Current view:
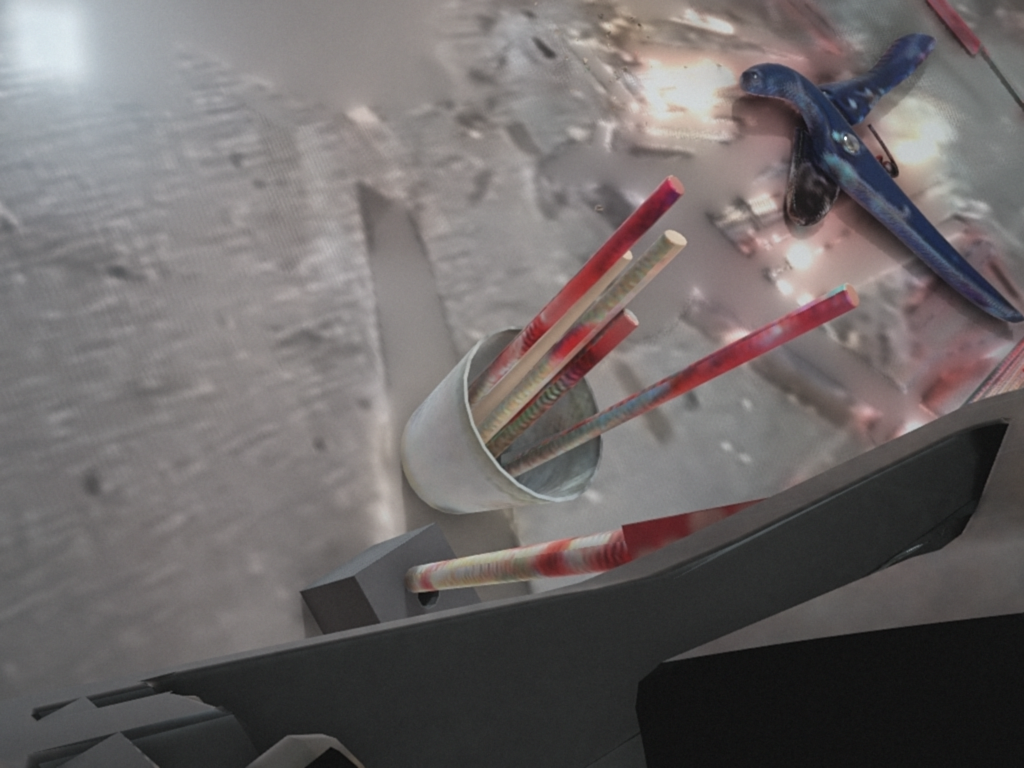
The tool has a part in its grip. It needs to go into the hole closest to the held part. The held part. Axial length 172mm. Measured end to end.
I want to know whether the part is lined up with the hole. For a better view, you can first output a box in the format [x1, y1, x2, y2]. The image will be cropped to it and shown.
[370, 530, 480, 640]
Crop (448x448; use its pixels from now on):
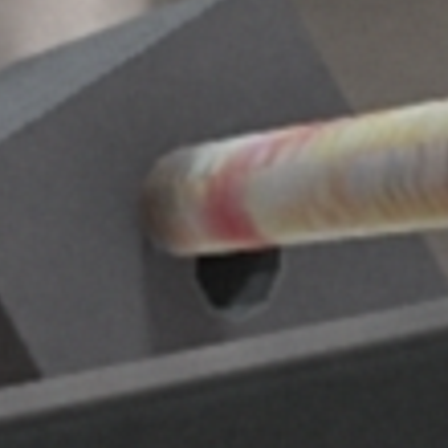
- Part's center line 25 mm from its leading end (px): (356, 176)

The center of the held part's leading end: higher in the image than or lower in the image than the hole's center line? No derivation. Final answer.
Higher

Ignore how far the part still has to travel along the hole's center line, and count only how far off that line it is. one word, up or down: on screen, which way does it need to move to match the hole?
down

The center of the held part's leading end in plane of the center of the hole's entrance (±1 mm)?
Yes
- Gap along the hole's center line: 1 mm

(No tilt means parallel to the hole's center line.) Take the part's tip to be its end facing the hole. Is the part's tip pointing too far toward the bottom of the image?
No

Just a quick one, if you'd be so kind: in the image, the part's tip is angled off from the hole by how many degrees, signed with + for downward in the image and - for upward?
-2°
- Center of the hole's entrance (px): (237, 253)

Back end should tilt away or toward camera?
away

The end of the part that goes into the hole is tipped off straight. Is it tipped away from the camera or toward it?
away
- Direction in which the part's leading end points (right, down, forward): [-0.46, 0.26, 0.85]
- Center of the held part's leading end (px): (174, 202)
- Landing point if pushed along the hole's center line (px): (170, 203)

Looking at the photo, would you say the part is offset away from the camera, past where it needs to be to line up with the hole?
No
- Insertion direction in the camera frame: [-0.49, 0.29, 0.82]
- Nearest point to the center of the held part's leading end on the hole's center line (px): (242, 252)
